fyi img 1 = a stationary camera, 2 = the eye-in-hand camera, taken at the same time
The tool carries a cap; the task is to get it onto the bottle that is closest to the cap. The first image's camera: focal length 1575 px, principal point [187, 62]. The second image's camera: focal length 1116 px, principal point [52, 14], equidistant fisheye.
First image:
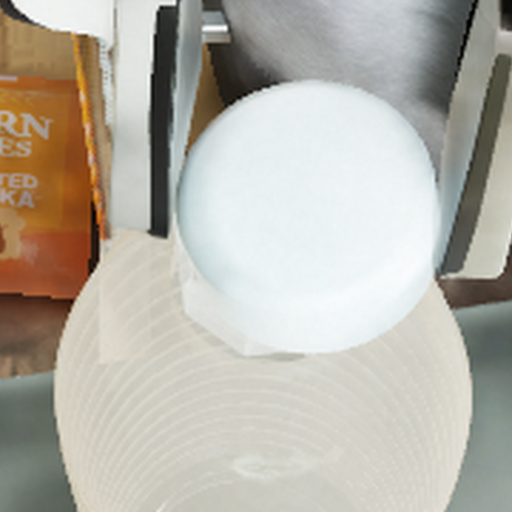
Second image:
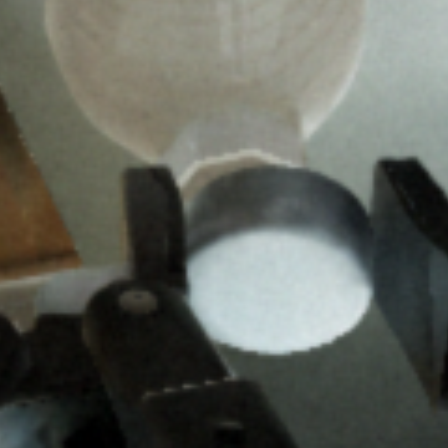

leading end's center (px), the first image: [316, 237]
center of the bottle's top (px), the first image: [270, 237]
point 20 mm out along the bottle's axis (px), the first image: [277, 162]
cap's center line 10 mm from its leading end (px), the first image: [304, 199]
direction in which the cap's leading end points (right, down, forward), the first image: [0.20, 0.53, 0.82]
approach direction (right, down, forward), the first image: [0.01, 0.52, 0.86]
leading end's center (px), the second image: [276, 233]
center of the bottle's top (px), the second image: [238, 205]
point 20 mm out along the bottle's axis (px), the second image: [254, 303]
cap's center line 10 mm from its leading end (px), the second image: [272, 281]
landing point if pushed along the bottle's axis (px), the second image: [271, 211]
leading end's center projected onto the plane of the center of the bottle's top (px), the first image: [313, 254]
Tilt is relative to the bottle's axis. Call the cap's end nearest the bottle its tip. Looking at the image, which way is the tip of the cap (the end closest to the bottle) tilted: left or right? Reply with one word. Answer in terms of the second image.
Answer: right
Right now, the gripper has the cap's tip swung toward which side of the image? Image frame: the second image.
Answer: Right
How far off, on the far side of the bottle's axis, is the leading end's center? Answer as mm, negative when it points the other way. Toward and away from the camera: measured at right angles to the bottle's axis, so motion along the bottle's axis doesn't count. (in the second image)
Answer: 2.6
